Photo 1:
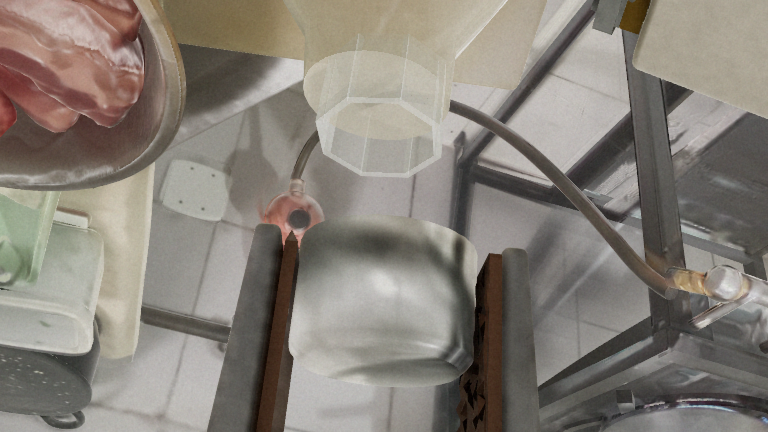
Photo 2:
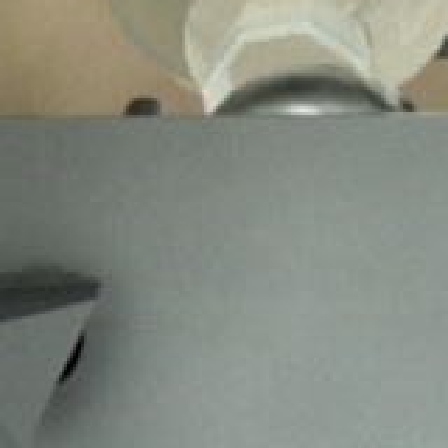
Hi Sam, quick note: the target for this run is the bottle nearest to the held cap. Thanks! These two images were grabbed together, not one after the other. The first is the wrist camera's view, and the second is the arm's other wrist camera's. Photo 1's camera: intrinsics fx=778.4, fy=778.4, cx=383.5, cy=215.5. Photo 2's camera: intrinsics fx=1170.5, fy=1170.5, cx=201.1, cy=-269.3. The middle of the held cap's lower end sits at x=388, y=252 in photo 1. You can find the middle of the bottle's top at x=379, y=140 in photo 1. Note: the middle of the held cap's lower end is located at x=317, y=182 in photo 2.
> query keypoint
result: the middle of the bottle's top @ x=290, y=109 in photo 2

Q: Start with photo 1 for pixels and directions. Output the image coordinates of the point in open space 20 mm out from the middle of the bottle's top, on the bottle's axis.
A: x=367, y=229

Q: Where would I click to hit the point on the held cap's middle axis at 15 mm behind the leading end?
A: x=381, y=337

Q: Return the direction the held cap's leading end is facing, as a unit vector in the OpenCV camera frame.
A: [0.09, -0.90, 0.42]

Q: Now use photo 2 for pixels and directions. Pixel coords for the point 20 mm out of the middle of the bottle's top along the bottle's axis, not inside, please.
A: x=284, y=168

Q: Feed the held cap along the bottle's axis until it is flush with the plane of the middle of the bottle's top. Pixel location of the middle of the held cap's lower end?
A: x=319, y=108

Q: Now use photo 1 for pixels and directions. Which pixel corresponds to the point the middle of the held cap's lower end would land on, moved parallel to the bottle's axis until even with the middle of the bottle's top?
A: x=401, y=142

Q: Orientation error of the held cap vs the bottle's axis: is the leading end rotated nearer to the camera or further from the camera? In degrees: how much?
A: nearer, 9°

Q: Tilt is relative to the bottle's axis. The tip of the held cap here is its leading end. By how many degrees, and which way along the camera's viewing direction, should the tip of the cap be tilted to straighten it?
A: 9° away from the camera
